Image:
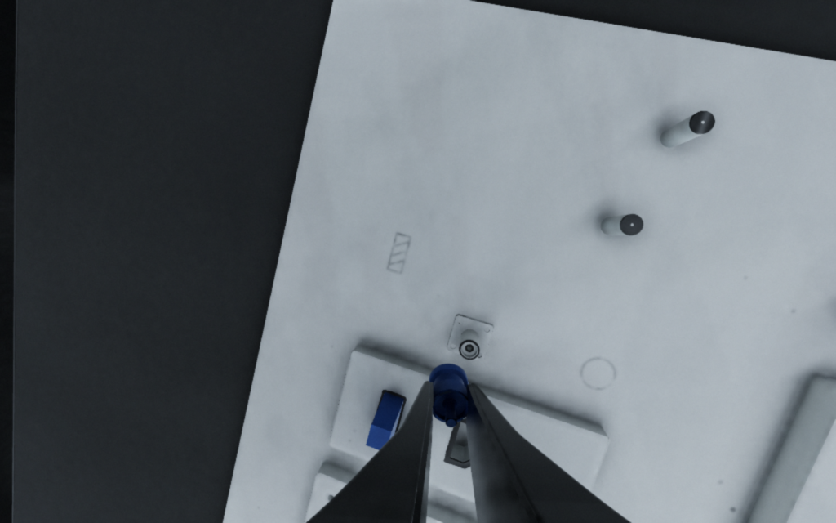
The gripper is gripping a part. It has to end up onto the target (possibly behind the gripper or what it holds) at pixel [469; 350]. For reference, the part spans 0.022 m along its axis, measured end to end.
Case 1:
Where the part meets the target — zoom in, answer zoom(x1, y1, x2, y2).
zoom(380, 320, 510, 450)
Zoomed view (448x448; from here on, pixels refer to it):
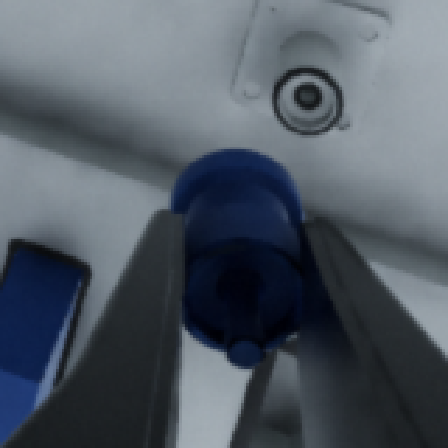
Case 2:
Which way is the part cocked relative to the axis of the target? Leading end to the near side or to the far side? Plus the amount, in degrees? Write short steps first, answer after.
If it were straight, the part would be seen about 25° from end-on
It's seen about 35° from end-on
Its rear end leans 35 - 25 = 10° to the far side, so its leading end points to the near side
Answer: 10° to the near side
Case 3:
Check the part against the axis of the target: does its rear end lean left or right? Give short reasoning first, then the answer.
Leading end at (235, 204)
20 mm back along its center line: (244, 339)
If it were straight, that would be at (217, 302)
The difference has a component of 31.3 px right
At about 11.16 px/mm, that's 31.3 / 11.16 = 2.8 mm
Its rear end leans asin(2.8 / 20) = 8° that way, so its leading end points left
Answer: Right
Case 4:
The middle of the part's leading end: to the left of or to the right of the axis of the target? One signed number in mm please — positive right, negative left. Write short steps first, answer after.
Leading end at (235, 204), target at (307, 102)
Gap along the axis ≈ 14.4 mm
Pushed straight on, it lands at (244, 151)
Its miss has a component of 56.4 px left
Scale that way ≈ 8.46 px/mm
Offset = 56.4 / 8.46 = 6.7 mm
Answer: -6.7
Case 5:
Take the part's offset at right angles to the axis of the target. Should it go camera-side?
Yes.
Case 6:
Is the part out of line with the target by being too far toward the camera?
No
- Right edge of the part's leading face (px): (301, 211)
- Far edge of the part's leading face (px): (227, 261)
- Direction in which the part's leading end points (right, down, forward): [0.05, -0.26, 0.97]
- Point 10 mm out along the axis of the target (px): (306, 135)
